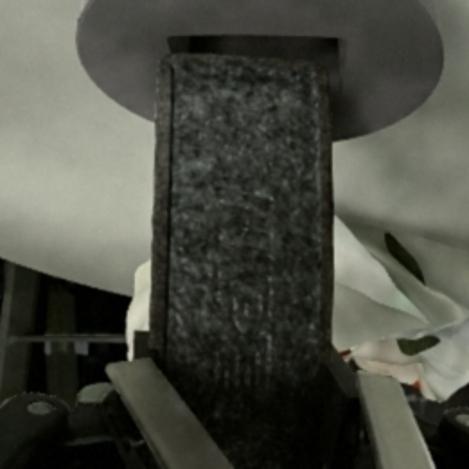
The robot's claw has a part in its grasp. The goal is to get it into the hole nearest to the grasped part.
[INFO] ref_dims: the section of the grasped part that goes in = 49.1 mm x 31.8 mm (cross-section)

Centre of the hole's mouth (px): (259, 68)
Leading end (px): (238, 76)
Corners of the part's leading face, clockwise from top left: (162, 50), (324, 59), (302, 100), (164, 93)
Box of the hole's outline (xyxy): [164, 35, 348, 100]
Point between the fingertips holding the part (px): (228, 364)
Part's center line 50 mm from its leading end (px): (238, 236)
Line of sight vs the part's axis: 65 degrees
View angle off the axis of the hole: 56 degrees
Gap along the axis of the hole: 3.7 mm
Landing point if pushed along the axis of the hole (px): (239, 66)

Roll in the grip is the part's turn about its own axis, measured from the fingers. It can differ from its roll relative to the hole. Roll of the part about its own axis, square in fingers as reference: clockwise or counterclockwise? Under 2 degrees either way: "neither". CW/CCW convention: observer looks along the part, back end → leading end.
Counterclockwise

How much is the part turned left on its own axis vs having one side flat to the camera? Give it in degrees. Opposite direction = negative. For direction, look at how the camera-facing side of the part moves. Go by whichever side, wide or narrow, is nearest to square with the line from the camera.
-6

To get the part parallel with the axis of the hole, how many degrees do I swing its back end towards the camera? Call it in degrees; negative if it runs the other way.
8

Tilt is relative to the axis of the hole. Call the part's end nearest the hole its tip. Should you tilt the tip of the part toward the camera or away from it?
away

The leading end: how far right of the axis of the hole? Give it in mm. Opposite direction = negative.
-6.2

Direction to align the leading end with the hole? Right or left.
Right

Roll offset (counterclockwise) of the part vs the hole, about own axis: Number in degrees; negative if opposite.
-11
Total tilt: 9 degrees
